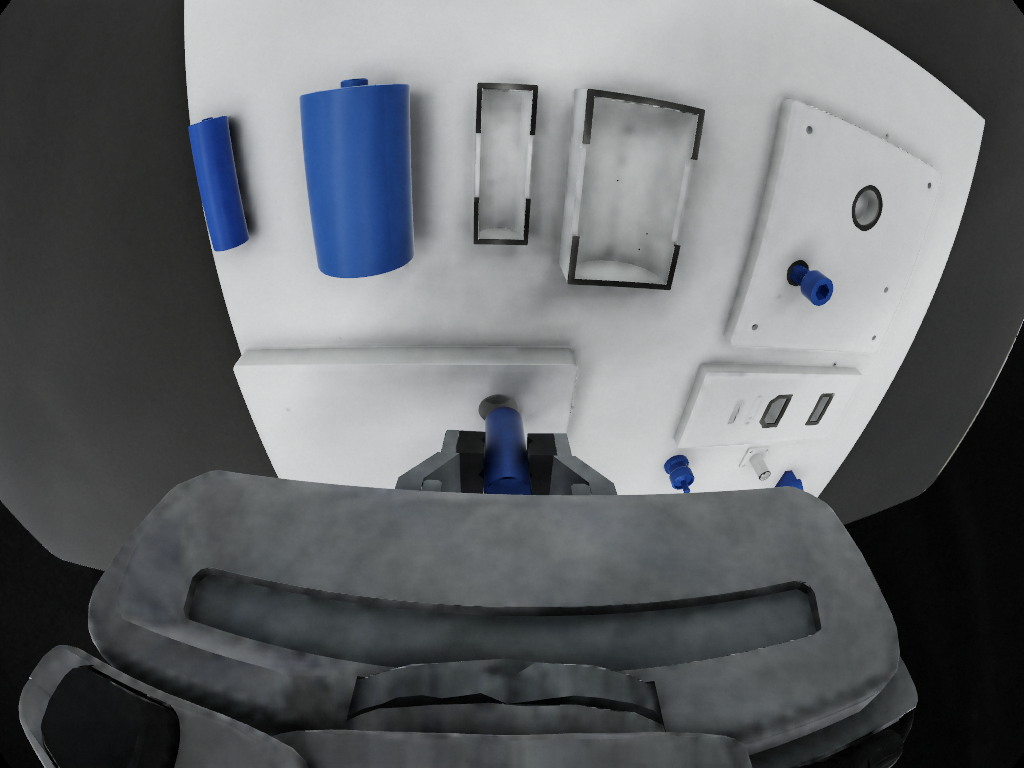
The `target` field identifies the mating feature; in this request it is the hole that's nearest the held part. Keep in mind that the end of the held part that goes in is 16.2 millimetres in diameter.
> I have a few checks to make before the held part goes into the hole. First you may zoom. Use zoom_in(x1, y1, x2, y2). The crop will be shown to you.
zoom_in(380, 350, 570, 540)
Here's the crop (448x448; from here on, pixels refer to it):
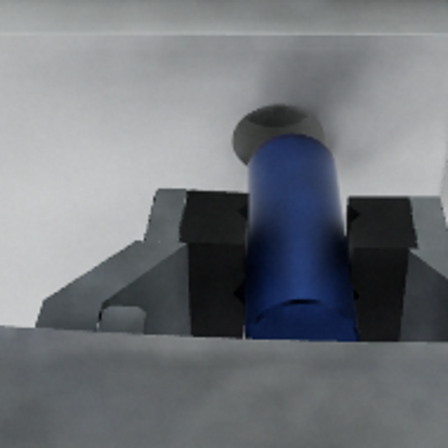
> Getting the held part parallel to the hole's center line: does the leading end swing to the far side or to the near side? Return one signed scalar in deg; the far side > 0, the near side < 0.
-13
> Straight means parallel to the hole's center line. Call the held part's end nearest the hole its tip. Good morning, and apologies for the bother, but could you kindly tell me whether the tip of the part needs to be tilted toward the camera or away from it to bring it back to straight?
Toward
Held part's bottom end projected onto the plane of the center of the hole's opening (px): [291, 156]
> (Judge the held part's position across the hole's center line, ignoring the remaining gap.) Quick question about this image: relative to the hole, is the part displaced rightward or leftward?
It's displaced rightward.
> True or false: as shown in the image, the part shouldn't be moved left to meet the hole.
False
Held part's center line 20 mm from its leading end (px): [295, 231]
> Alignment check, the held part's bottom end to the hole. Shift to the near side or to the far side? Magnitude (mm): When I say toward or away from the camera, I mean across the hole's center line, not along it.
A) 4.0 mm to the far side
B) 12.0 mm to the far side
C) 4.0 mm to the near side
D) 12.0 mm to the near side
C
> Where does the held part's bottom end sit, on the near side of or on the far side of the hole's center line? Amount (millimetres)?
4.0 mm to the far side
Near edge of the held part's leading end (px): [289, 131]
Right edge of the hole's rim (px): [325, 138]
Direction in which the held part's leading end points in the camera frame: [-0.04, -0.42, 0.91]
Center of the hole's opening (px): [278, 141]
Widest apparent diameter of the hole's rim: 91 px
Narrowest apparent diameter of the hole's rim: 69 px
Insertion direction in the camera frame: [-0.06, -0.61, 0.79]
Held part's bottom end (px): [292, 171]
